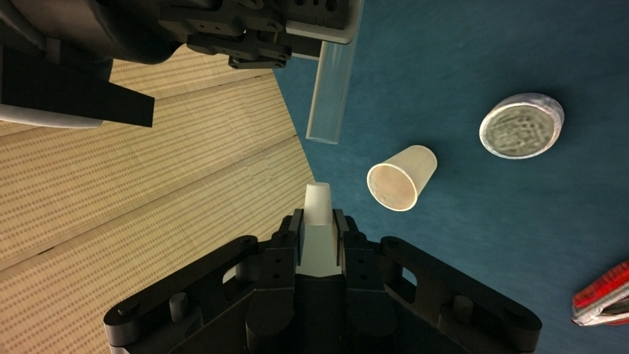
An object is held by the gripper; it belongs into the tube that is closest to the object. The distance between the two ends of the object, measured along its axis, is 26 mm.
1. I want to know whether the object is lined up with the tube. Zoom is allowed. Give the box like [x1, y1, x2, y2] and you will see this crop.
[270, 130, 390, 250]
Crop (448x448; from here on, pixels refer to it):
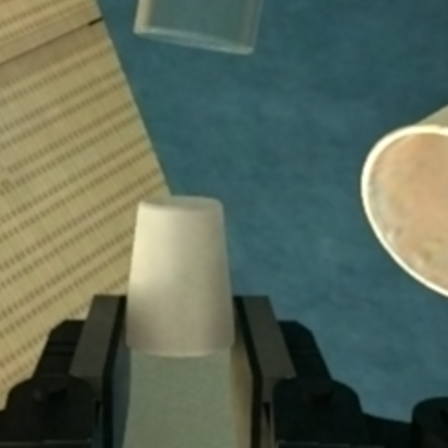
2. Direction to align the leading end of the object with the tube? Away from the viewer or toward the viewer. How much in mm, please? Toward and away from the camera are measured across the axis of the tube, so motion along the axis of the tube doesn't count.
Unclear from this view: somewhere between 10.0 mm toward and 11.0 mm away. A closer look or another angle would help.
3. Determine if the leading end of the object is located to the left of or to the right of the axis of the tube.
Right
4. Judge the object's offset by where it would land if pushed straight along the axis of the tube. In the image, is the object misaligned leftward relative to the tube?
No
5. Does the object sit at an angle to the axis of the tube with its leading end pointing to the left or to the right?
Left
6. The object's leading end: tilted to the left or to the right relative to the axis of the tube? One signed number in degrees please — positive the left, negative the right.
10
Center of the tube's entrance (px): [193, 43]
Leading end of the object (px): [180, 200]
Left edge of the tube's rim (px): [140, 34]
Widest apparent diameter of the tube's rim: 107 px
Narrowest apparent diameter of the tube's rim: 7 px
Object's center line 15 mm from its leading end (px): [179, 281]
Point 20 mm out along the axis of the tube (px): [173, 157]
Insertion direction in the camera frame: [0.17, -0.98, -0.10]
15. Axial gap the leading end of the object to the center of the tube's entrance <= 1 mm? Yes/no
No
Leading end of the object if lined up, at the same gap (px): [165, 201]
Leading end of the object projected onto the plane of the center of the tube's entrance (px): [207, 47]
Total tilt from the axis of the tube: 10 degrees
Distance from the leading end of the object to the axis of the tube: 5.7 mm
